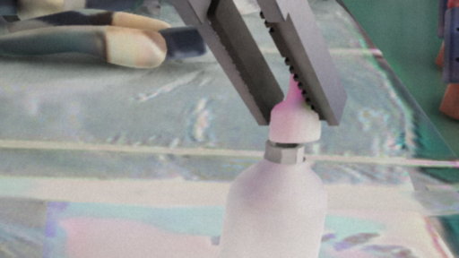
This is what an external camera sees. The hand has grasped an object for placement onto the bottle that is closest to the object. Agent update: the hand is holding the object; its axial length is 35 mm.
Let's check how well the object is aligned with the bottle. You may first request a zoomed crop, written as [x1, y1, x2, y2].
[260, 50, 370, 160]
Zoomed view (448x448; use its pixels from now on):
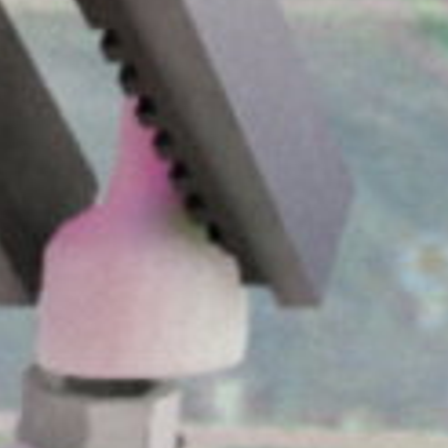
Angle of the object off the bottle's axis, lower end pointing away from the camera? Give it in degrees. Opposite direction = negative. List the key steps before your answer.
If it were straight, the object would be seen about 72° from end-on
It's seen about 77° from end-on
Its upper end leans 77 - 72 = 5° away from the camera, so its lower end points toward the camera
So: -5
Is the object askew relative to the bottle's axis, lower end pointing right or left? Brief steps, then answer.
Lower end at [139, 367]
10 mm back along its center line: [144, 246]
If it were straight, that would be at [149, 249]
The difference has a component of 5.4 px left
At about 12.51 px/mm, that's 5.4 / 12.51 = 0.4 mm
Its upper end leans asin(0.4 / 10) = 2° that way, so its lower end points right
So: Right
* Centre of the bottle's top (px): [101, 379]
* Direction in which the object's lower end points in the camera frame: [-0.03, 0.97, 0.22]
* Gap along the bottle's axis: 1.3 mm
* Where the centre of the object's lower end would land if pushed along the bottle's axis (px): [137, 382]
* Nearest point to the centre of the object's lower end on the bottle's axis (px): [103, 364]
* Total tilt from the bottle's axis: 5°
